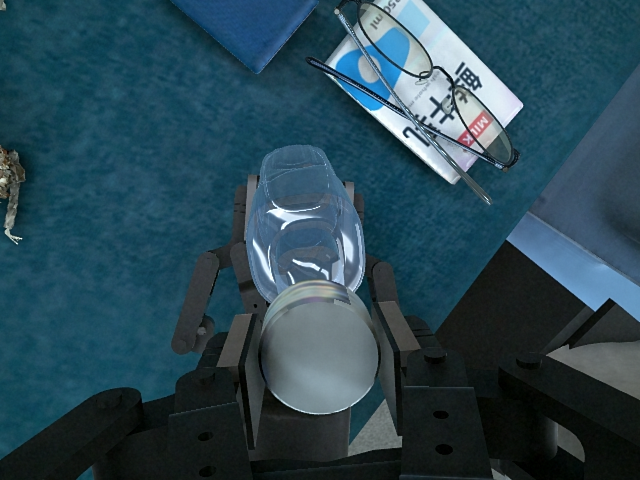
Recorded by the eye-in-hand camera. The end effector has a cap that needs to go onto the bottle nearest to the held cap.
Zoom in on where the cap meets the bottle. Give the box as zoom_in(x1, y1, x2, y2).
zoom_in(230, 160, 460, 390)
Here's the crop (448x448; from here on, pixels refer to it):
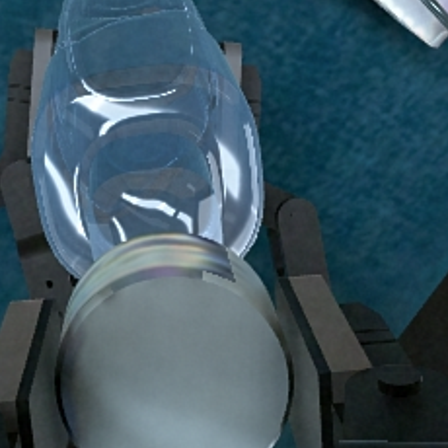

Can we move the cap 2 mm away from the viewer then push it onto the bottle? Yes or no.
No. That move goes the wrong way. Tilt the cap's tail end 7 degrees away from the viewer, pivoting on its leading end. Shift the cap 2 mm toward the viewer. Then push it straight on.

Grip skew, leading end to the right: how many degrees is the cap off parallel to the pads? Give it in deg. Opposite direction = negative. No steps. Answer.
-1

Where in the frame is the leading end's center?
[170, 337]

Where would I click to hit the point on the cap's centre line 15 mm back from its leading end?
[175, 378]

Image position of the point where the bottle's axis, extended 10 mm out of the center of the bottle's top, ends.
[158, 255]

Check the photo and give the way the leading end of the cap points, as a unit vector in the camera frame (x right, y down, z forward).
[-0.04, -0.22, 0.97]

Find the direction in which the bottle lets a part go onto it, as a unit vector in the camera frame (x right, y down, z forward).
[-0.07, -0.33, 0.94]

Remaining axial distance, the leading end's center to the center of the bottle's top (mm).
37 mm

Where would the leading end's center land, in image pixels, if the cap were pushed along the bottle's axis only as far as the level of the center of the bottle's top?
[158, 241]

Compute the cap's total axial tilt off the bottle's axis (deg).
7 degrees
